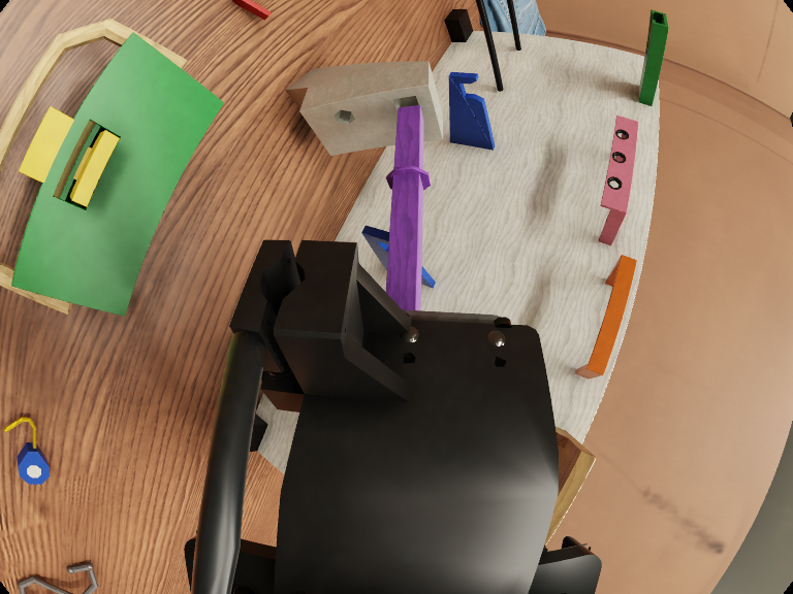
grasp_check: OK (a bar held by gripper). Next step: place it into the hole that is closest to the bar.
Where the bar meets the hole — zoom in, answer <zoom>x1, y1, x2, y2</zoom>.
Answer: <zoom>350, 70, 470, 190</zoom>
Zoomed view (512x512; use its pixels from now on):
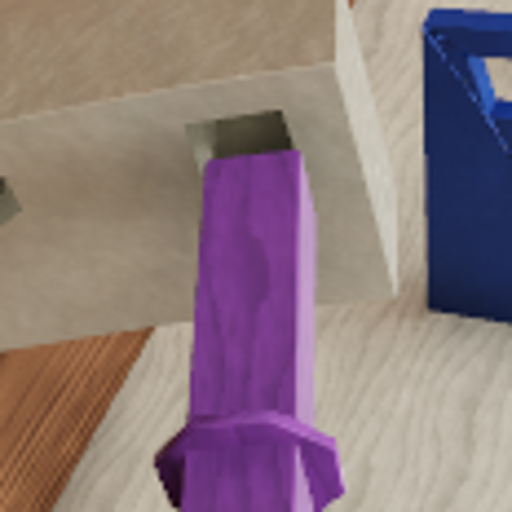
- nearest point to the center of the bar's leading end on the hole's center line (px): [242, 187]
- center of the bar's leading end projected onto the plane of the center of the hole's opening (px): [263, 152]
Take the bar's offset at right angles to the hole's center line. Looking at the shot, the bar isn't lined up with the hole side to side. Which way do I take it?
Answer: Left
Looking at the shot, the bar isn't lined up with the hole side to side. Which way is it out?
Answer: Right
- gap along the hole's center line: 8.3 mm
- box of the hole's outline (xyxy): [182, 109, 304, 194]
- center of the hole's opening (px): [244, 152]
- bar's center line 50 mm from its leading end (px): [251, 443]
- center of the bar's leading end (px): [261, 187]
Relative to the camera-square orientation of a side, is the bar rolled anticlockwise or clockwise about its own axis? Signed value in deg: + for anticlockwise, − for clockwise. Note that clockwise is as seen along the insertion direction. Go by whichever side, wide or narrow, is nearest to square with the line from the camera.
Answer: 12
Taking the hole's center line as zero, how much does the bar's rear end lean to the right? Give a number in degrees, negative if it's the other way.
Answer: 1
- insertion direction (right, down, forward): [0.07, -0.96, 0.28]
